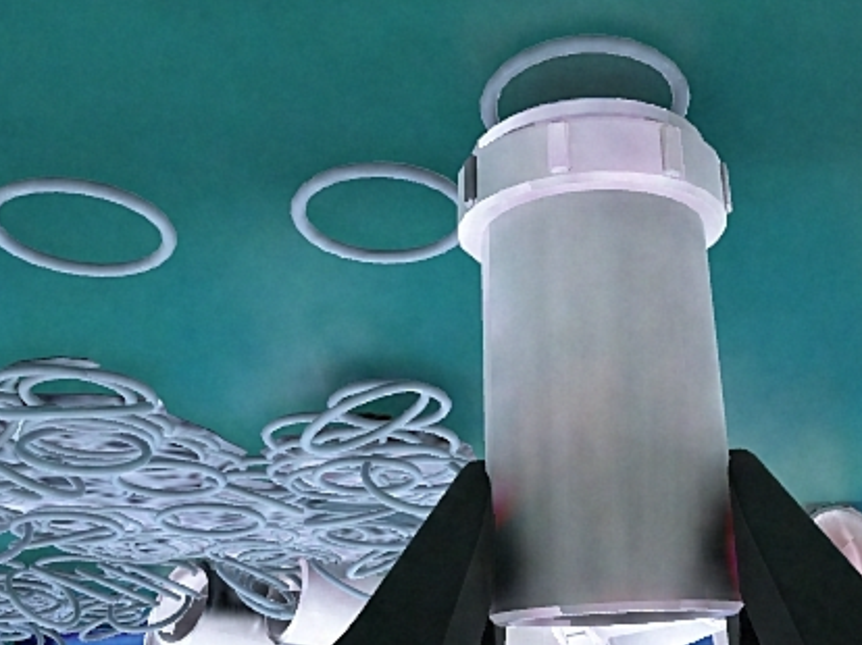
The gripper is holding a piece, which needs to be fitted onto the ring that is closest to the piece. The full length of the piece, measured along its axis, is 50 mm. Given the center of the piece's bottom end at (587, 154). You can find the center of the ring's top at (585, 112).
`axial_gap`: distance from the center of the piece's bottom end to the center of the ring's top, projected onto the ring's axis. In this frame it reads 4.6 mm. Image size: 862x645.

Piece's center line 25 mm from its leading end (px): (600, 364)
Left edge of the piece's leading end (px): (472, 161)
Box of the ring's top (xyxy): [480, 43, 690, 171]
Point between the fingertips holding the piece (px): (609, 499)
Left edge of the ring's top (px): (480, 120)
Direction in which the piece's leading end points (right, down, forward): [-0.04, -0.92, 0.39]
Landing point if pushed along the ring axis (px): (585, 121)
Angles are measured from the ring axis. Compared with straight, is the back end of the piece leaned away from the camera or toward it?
Away from the camera
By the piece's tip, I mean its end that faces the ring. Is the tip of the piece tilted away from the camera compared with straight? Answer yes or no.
no
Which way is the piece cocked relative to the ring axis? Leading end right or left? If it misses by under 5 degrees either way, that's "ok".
ok
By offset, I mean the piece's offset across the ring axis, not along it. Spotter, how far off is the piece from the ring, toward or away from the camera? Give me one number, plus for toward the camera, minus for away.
-1.7 mm
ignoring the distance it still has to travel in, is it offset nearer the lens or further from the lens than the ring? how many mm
further from the lens, 1.7 mm
